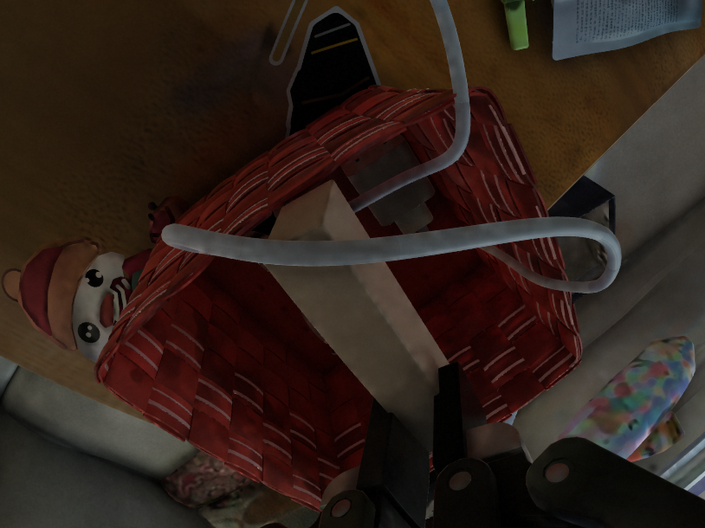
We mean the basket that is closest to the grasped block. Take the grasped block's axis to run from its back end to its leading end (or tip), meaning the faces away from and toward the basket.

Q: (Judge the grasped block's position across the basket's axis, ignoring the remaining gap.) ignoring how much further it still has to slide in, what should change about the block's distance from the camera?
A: make it farther

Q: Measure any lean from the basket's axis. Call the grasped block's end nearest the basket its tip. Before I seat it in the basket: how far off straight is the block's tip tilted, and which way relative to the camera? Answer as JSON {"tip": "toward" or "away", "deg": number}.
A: {"tip": "away", "deg": 3.8}

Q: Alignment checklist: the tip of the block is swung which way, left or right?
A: right

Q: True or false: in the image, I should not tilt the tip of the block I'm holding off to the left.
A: False

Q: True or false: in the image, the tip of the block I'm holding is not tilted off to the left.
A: True
